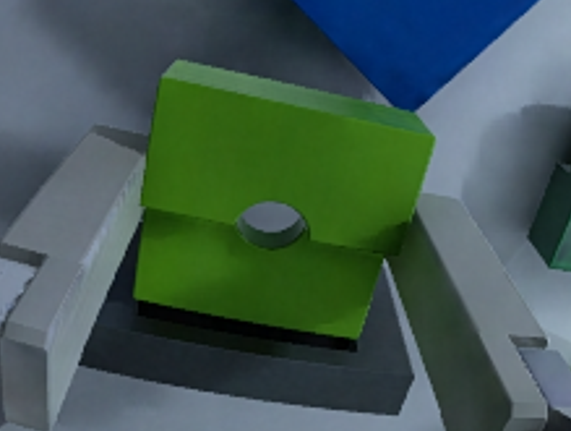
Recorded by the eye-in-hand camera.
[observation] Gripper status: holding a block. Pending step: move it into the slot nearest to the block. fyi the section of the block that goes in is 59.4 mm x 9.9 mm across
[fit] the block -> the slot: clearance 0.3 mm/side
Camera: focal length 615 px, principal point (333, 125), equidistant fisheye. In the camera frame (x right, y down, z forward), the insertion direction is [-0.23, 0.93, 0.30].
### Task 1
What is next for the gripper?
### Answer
Tilt the block's back end 3° toward the camera, pivoting on its leading end. Then slide it straight in.
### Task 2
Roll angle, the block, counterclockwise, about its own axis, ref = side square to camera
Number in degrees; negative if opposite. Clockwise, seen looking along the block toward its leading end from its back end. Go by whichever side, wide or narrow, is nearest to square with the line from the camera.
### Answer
5
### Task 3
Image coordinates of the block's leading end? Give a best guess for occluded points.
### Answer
(247, 311)
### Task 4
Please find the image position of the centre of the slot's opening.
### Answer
(246, 323)
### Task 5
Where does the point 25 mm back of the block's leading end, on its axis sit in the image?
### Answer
(266, 227)
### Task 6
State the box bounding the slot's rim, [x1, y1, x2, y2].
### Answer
[131, 291, 358, 352]
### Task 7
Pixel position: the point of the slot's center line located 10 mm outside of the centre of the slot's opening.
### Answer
(252, 293)
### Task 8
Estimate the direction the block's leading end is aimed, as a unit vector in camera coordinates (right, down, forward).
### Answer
[-0.24, 0.94, 0.25]
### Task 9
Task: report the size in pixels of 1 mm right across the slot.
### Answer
3.8
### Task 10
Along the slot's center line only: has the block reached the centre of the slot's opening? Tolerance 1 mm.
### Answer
no
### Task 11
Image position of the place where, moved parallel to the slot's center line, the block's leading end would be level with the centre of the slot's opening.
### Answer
(244, 323)
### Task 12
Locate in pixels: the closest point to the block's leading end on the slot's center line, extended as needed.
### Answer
(249, 311)
